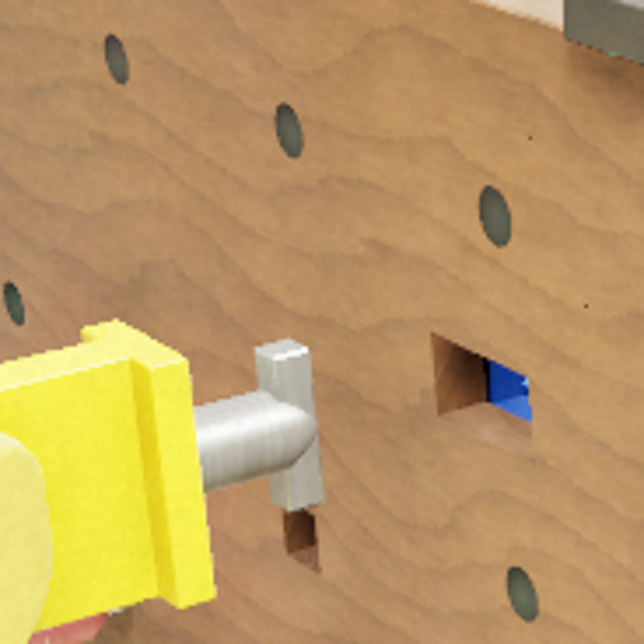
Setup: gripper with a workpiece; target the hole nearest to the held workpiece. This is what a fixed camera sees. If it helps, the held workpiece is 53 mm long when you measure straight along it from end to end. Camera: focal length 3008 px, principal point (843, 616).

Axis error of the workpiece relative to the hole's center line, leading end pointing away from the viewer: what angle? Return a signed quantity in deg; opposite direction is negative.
-1
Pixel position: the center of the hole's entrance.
(482, 396)
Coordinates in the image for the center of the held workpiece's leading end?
(308, 421)
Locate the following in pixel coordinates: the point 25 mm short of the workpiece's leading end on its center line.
(67, 486)
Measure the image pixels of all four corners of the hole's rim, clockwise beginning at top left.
(431, 332), (528, 378), (534, 463), (438, 413)
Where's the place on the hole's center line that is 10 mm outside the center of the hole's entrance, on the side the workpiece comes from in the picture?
(396, 421)
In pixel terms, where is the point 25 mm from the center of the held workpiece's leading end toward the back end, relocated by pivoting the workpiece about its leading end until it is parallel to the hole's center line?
(68, 487)
